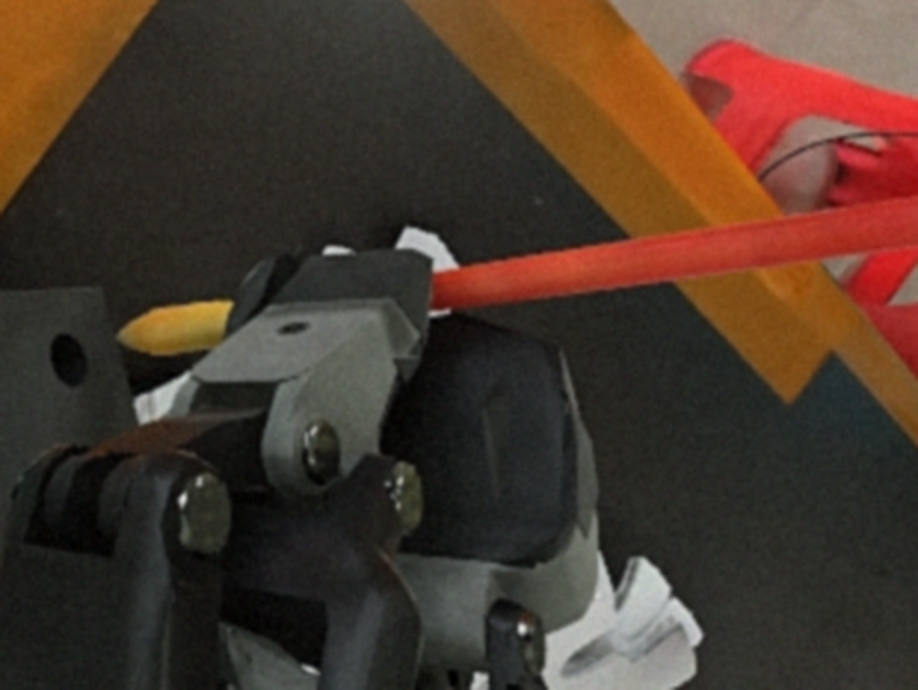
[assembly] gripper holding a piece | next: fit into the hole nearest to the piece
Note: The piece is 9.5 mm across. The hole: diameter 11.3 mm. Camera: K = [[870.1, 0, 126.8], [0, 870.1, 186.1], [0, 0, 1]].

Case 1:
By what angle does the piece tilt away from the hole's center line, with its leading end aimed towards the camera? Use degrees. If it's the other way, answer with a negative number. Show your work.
If it were straight, the piece would be seen about 55° from end-on
It's seen about 53° from end-on
Its back end leans 55 - 53 = 2° towards the camera, so its leading end points away from the camera
Answer: -2
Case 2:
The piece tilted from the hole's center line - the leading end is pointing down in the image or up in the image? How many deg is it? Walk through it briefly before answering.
Leading end at (116, 338)
50 mm back along its center line: (336, 306)
If it were straight, that would be at (326, 257)
The difference has a component of 48.8 px down in the image
At about 5.65 px/mm, that's 48.8 / 5.65 = 8.6 mm
Its back end leans asin(8.6 / 50) = 10° that way, so its leading end points up in the image
Answer: up, 10 degrees
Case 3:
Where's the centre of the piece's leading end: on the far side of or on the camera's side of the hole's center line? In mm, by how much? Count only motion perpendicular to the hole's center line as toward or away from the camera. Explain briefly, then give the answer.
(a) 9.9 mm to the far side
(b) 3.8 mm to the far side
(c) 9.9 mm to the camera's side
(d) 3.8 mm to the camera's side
Leading end at (116, 338), hole at (69, 360)
Gap along the axis ≈ 5.9 mm
Pushed straight in, it lands at (95, 346)
Its miss has a component of 29.1 px away from the camera
Scale that way ≈ 2.94 px/mm
Offset = 29.1 / 2.94 = 9.9 mm
Answer: a
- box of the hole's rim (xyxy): [50, 333, 87, 387]
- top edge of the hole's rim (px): (59, 333)
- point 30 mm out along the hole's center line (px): (187, 315)
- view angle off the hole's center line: 51 degrees
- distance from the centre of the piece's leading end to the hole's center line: 10.0 mm
